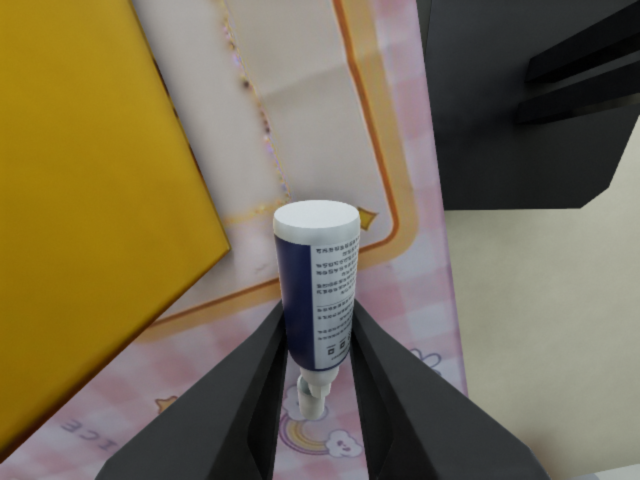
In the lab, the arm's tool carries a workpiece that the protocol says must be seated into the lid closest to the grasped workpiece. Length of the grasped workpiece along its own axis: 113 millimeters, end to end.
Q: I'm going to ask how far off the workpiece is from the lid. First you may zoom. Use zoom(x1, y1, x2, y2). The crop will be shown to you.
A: zoom(250, 310, 370, 430)
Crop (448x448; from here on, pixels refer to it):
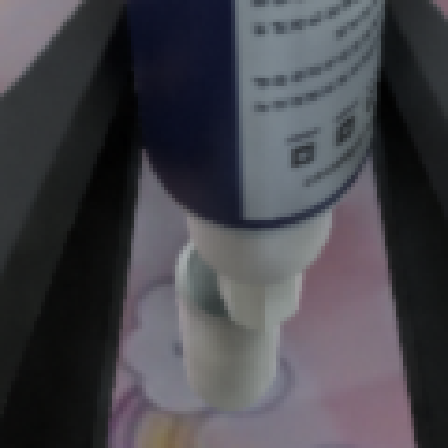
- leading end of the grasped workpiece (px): (261, 283)
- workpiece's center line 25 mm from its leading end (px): (259, 190)
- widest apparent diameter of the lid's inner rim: 90 px
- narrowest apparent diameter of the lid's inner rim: 85 px
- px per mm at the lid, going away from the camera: 5.7
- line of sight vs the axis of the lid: 36°
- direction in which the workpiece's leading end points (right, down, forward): [0.01, 0.89, 0.46]
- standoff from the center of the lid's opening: 5 mm
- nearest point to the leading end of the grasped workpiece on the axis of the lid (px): (228, 249)
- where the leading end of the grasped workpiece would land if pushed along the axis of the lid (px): (261, 305)
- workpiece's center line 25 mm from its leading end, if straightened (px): (259, 166)
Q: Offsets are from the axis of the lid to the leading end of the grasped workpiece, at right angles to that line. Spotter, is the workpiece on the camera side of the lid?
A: Yes
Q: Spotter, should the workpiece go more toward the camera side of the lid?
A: No
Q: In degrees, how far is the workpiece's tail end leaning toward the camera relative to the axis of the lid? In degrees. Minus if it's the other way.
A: +9
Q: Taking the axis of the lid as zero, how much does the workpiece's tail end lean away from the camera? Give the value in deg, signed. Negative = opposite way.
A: -9
